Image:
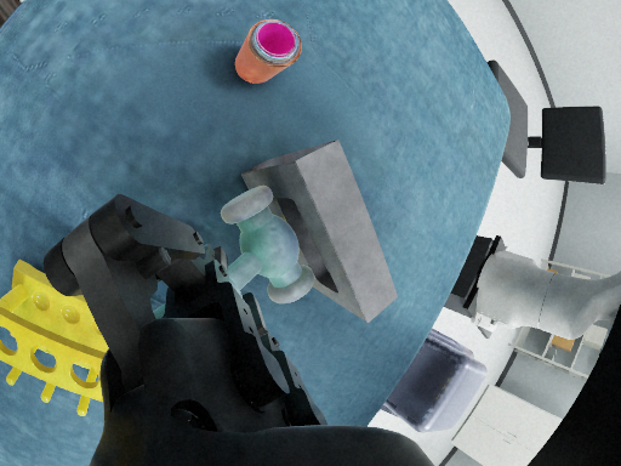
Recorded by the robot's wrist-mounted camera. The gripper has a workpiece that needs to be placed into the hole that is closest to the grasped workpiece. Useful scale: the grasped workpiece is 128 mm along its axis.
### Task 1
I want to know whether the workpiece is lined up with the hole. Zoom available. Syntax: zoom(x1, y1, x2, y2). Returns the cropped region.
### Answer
zoom(200, 110, 420, 330)
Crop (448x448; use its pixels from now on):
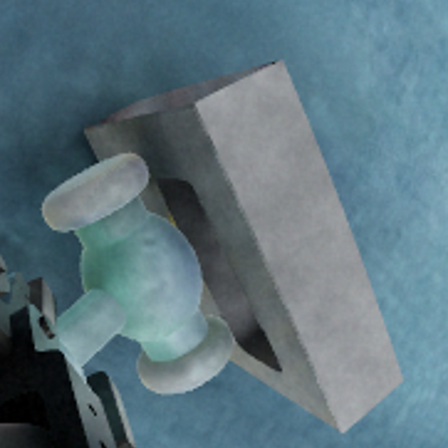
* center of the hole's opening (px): (219, 277)
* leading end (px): (176, 246)
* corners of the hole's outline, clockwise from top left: (151, 176), (193, 180), (288, 378), (238, 348)
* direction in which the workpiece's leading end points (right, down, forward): [0.53, -0.53, 0.66]
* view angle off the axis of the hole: 73 degrees
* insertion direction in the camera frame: [0.79, -0.52, 0.33]
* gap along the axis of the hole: 6.6 mm
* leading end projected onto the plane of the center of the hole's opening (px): (192, 236)
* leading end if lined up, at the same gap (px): (203, 287)

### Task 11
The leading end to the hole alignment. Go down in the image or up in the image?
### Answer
down

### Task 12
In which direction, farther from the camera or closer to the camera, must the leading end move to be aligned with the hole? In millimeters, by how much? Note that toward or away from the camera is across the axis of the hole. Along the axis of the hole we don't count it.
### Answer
Hard to tell from this view: probably between 5.0 mm closer and 7.0 mm farther. I'd look again from closer, or from another side.

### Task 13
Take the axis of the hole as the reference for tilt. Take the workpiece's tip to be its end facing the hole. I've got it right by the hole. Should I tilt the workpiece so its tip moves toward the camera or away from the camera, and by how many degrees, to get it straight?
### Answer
Tip toward the camera, 23°

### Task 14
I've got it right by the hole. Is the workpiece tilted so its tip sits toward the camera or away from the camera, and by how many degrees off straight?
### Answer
Tip away from the camera, 23°

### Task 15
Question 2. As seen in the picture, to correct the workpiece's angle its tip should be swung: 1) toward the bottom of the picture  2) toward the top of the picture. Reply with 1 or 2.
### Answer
1

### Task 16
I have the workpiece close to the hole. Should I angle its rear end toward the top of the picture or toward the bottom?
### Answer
Top
